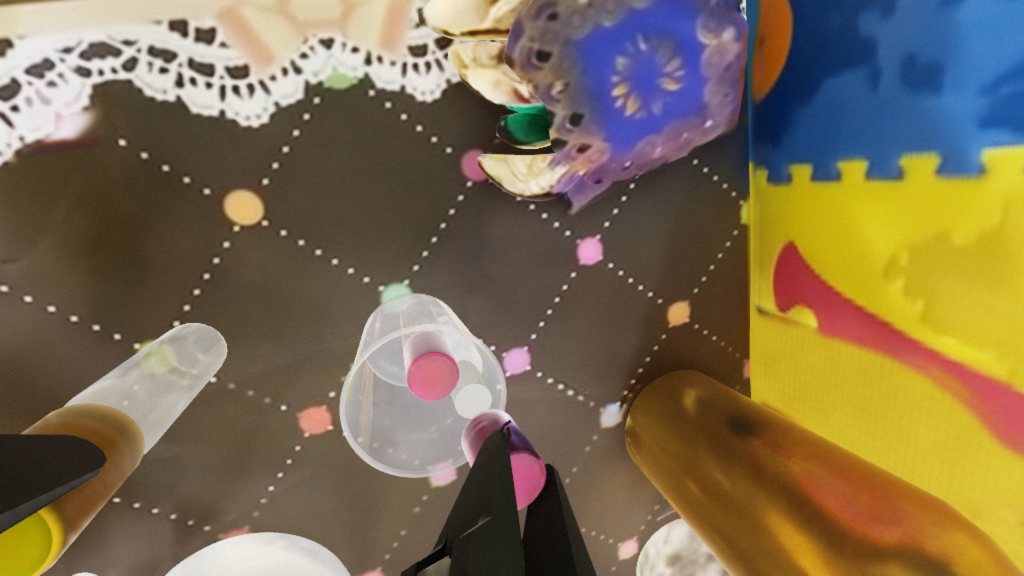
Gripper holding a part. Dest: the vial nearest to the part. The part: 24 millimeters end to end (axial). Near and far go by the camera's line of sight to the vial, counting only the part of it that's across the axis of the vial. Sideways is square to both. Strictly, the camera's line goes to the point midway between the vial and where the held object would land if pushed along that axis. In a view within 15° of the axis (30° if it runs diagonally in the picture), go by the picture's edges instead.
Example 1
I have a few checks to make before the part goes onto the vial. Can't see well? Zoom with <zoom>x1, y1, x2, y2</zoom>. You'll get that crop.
<zoom>440, 330, 630, 520</zoom>
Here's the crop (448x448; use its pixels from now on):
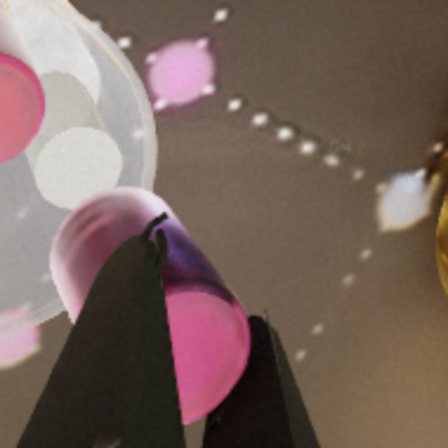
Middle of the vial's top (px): (78, 168)
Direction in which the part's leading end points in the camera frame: [-0.33, -0.16, 0.93]
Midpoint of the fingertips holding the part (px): (185, 273)
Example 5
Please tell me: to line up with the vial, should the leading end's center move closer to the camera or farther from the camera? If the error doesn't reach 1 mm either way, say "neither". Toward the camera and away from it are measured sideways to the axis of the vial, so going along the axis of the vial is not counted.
Closer
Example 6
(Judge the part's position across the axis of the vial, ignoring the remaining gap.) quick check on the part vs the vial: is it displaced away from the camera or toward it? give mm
away from the camera, 2.1 mm
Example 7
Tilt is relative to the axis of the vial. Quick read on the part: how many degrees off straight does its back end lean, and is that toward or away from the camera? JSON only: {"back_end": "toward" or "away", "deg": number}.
{"back_end": "toward", "deg": 2}
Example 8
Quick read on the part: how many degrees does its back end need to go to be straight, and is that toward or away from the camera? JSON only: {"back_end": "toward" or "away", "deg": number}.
{"back_end": "away", "deg": 2}
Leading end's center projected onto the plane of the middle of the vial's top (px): (85, 180)
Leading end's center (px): (116, 250)
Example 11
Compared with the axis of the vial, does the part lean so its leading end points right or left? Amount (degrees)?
4° left
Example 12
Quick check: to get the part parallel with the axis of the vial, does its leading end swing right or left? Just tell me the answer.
Right
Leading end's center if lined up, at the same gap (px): (108, 237)
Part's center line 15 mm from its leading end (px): (154, 314)
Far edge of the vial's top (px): (94, 204)
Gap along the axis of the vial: 1.88 cm
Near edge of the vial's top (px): (62, 131)
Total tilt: 4°
